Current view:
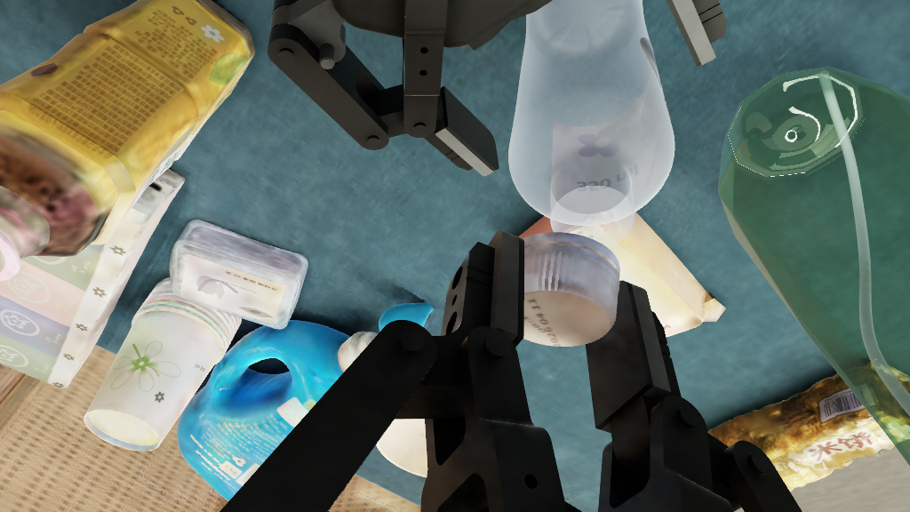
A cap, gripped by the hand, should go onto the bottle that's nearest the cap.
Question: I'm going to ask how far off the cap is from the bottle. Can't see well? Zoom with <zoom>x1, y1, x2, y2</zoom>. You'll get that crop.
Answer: <zoom>490, 150, 720, 380</zoom>
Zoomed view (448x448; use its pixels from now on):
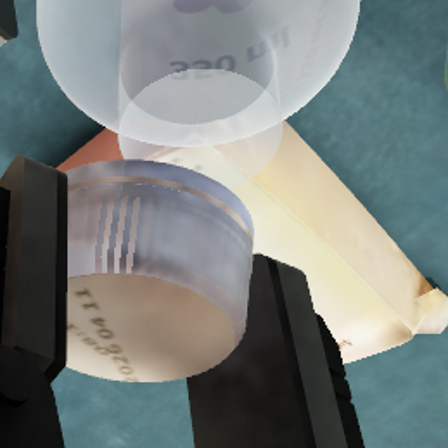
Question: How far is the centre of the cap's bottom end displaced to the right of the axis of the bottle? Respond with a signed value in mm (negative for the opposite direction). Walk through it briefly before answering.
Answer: Leading end at (137,228), bottle at (199,134)
Gap along the axis ≈ 18.8 mm
Pushed straight on, it lands at (135,148)
Its miss has a component of 64.8 px left
Scale that way ≈ 6.48 px/mm
Offset = 64.8 / 6.48 = 10.0 mm
So: -10.0
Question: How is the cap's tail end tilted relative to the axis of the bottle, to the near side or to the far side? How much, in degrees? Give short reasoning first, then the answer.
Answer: Leading end at (137,228)
10 mm back along its center line: (132,286)
If it were straight, that would be at (139,276)
The difference has a component of 10.1 px to the far side
At about 4.99 px/mm, that's 10.1 / 4.99 = 2.0 mm
Its tail end leans asin(2.0 / 10) = 12° that way, so its leading end points to the near side
So: Far side, 12°
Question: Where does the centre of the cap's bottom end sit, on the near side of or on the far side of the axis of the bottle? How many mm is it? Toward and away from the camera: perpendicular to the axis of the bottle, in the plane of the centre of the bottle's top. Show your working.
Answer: Leading end at (137,228), bottle at (199,134)
Gap along the axis ≈ 18.8 mm
Pushed straight on, it lands at (135,148)
Its miss has a component of 9.5 px to the far side
Scale that way ≈ 4.96 px/mm
Offset = 9.5 / 4.96 = 1.9 mm
So: Far side, 1.9 mm
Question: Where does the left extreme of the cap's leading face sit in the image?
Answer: (27,225)
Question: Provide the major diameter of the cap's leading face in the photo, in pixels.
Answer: 228 px
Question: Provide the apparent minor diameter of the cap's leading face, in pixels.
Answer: 129 px
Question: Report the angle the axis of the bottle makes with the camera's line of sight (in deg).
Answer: 38°
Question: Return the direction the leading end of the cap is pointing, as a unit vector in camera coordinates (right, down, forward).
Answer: [0.17, -0.80, 0.57]
